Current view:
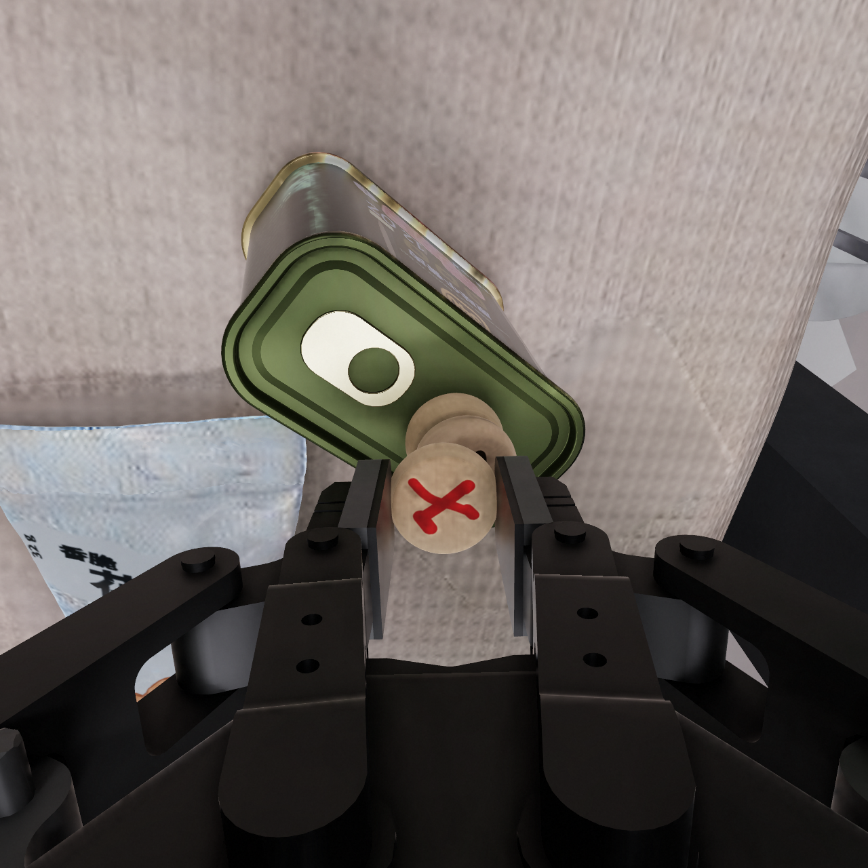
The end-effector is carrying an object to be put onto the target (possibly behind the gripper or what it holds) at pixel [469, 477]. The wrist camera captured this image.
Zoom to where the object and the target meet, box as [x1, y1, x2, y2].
[330, 350, 580, 600]
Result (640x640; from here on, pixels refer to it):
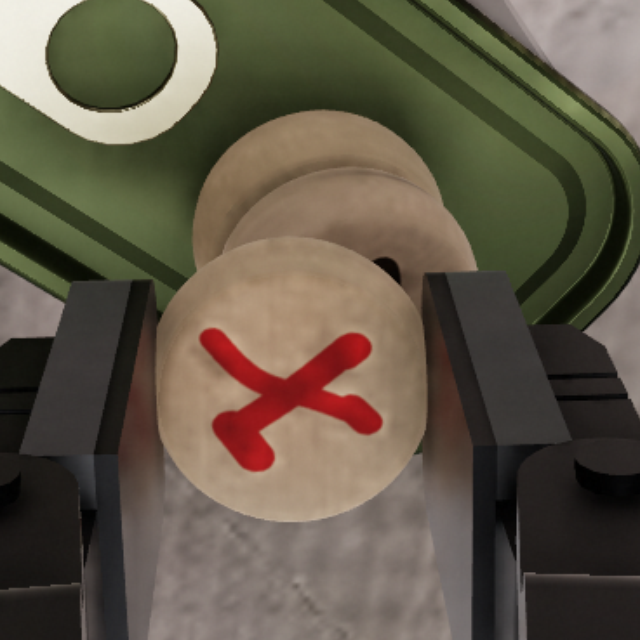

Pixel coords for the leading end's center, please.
x=290, y=357

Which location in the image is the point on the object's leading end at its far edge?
x=326, y=473

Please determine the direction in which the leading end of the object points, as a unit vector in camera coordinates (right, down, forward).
[0.00, -0.29, 0.96]

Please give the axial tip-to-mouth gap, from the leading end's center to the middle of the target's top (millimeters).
3 mm

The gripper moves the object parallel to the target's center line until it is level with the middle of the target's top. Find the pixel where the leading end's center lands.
x=283, y=335

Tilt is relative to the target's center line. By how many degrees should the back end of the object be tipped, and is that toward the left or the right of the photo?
5°, toward the right.

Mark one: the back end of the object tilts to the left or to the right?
left

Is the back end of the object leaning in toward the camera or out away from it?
toward

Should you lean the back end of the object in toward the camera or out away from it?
away
